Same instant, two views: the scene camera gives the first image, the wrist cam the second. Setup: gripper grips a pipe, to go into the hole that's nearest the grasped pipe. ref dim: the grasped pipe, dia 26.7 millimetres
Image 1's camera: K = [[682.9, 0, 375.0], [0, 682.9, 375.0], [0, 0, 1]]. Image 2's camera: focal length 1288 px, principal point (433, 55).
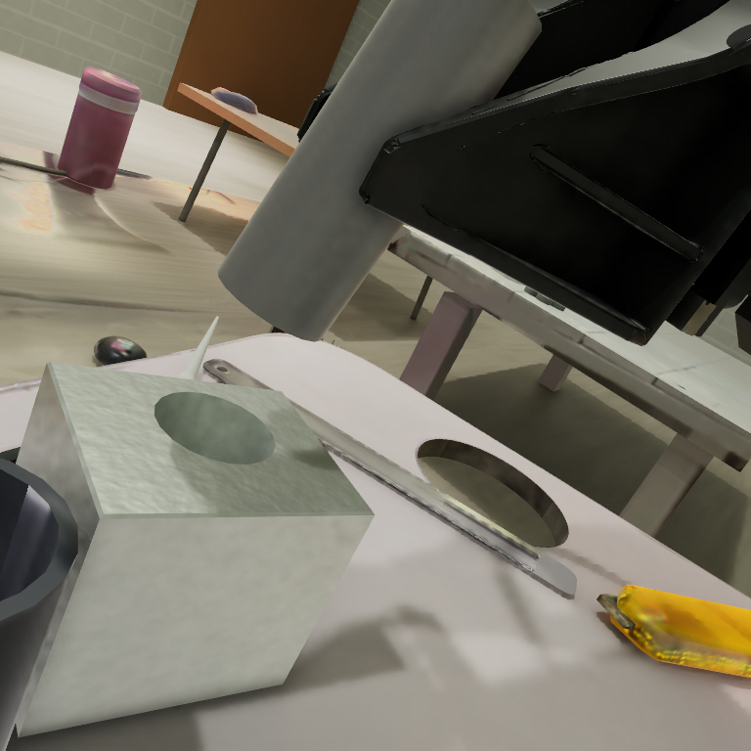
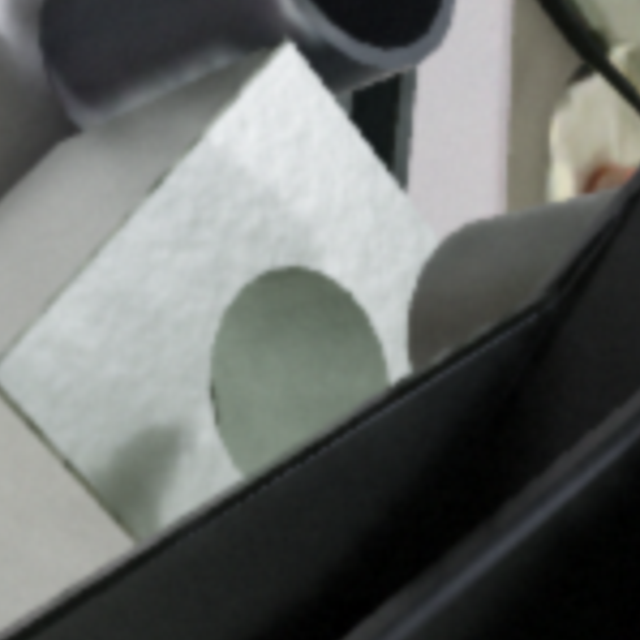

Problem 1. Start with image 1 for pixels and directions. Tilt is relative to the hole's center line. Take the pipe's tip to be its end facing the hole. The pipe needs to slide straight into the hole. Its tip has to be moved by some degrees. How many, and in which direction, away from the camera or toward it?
2 degrees, away from the camera.
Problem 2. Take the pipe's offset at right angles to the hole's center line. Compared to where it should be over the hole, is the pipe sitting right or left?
right
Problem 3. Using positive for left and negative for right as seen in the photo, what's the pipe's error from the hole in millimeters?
-1 mm
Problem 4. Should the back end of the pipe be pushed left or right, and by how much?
Left, 11°
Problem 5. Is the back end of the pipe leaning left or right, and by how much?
Right, 11°
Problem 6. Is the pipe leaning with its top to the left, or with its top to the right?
Top to the right
